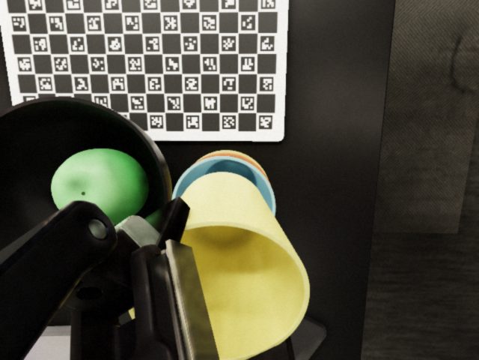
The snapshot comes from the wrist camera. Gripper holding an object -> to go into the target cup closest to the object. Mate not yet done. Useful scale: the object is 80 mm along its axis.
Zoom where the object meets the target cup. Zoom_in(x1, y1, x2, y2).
zoom_in(130, 100, 350, 320)
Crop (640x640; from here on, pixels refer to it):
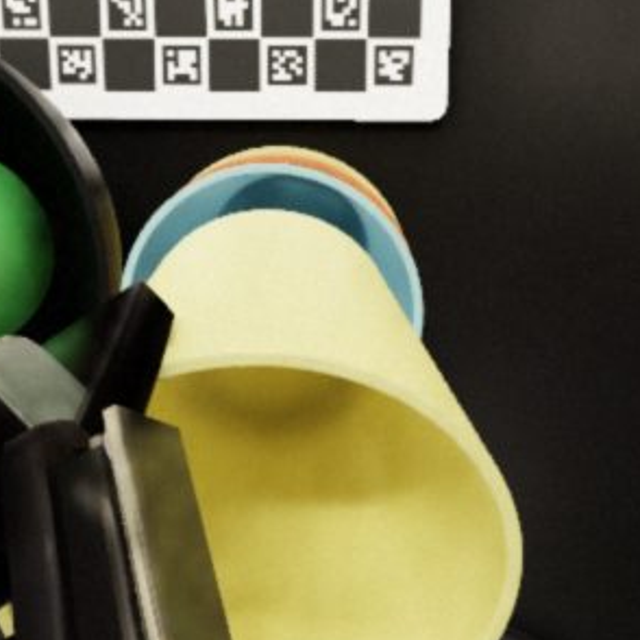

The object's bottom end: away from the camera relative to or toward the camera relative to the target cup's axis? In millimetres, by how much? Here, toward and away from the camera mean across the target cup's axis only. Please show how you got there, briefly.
Leading end at (268,321), target cup at (270,315)
Gap along the axis ≈ 15.4 mm
Pushed straight in, it lands at (274,303)
Its miss has a component of 12.5 px toward the camera
Scale that way ≈ 3.75 px/mm
Offset = 12.5 / 3.75 = 3.3 mm
So: Toward, 3.3 mm

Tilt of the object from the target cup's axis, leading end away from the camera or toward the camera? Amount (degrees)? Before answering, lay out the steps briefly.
If it were straight, the object would be seen about 18° from end-on
It's seen about 28° from end-on
Its rear end leans 28 - 18 = 10° away from the camera, so its leading end points toward the camera
So: Toward, 10 deg

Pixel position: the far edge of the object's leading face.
(237,419)

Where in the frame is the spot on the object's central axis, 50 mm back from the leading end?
(263,453)

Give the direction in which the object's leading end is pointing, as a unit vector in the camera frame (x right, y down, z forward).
[-0.03, -0.38, 0.93]

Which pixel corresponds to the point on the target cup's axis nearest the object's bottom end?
(264,334)

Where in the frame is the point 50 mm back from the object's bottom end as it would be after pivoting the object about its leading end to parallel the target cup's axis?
(243,407)
